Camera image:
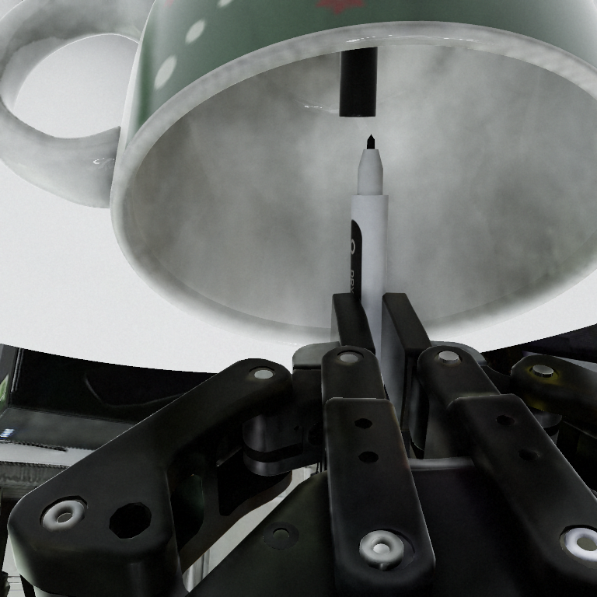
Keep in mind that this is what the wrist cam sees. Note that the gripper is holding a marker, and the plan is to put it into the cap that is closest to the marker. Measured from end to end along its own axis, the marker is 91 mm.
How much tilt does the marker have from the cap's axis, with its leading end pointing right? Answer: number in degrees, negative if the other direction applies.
-0.6
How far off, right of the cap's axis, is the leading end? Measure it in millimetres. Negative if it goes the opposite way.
+3.8
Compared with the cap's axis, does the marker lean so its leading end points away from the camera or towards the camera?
away
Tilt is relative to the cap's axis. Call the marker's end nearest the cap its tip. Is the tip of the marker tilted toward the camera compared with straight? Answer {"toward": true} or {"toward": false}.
{"toward": false}
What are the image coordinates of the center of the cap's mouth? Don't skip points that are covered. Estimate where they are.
(357, 116)
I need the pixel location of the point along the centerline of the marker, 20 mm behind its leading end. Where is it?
(369, 209)
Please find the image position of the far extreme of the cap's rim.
(357, 117)
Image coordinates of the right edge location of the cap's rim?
(371, 116)
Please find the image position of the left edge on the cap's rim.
(343, 116)
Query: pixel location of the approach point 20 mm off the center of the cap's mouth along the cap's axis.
(355, 190)
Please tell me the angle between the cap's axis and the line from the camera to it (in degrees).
89.0
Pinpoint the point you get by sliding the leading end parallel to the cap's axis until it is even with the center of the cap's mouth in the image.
(371, 116)
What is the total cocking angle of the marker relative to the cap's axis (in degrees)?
4.7
